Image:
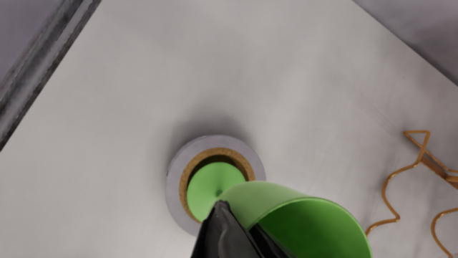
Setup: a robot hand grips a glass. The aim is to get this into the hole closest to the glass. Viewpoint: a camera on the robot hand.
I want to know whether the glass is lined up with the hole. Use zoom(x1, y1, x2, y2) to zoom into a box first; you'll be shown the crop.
zoom(140, 128, 270, 258)
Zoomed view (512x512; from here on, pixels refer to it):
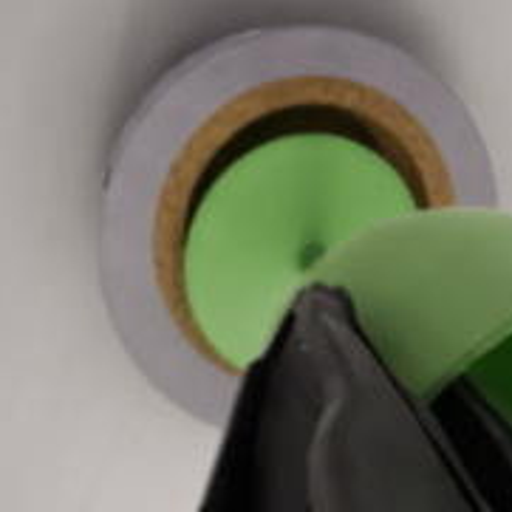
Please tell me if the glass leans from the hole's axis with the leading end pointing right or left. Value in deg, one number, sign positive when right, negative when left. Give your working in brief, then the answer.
Leading end at (307, 255)
50 mm back along its center line: (354, 308)
If it were straight, that would be at (350, 308)
The difference has a component of 4.2 px right
At about 3.84 px/mm, that's 4.2 / 3.84 = 1.1 mm
Its back end leans asin(1.1 / 50) = 1° that way, so its leading end points left
Answer: -1
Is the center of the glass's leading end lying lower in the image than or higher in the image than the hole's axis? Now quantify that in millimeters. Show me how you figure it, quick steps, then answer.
Leading end at (307, 255), hole at (312, 230)
Gap along the axis ≈ 3.4 mm
Pushed straight in, it lands at (305, 252)
Its miss has a component of 21.7 px down in the image
Scale that way ≈ 3.2 px/mm
Offset = 21.7 / 3.2 = 6.8 mm
Answer: 6.8 mm lower
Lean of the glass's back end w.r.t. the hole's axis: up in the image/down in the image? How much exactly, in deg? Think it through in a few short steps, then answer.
Leading end at (307, 255)
50 mm back along its center line: (354, 308)
If it were straight, that would be at (350, 308)
The difference has a component of 1.1 px down in the image
At about 4.03 px/mm, that's 1.1 / 4.03 = 0.3 mm
Its back end leans asin(0.3 / 50) = 0° that way
Answer: 0 degrees
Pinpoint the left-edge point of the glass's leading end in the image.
(183, 265)
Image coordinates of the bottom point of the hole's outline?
(312, 360)
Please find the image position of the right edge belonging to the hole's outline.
(431, 222)
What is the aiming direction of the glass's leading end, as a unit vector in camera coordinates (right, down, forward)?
[-0.29, 0.04, 0.96]
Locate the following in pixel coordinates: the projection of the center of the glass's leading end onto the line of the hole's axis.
(314, 233)
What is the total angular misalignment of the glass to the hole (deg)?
1
